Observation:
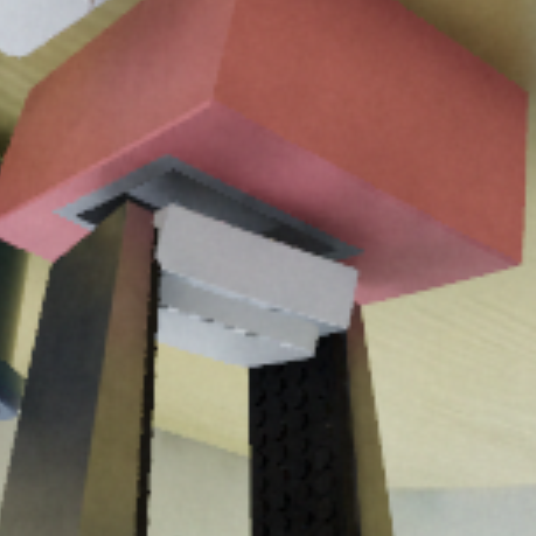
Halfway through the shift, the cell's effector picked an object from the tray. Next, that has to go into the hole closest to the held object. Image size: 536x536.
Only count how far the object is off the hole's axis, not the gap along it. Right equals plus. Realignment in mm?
-4.5 mm

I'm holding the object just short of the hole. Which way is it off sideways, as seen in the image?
Right.

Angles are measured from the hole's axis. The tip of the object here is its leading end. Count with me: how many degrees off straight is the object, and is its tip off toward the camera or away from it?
4 degrees, toward the camera.

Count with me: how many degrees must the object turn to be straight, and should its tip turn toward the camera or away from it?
4 degrees, away from the camera.

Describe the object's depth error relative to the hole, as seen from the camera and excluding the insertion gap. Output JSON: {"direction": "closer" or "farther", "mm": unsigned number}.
{"direction": "closer", "mm": 4.0}
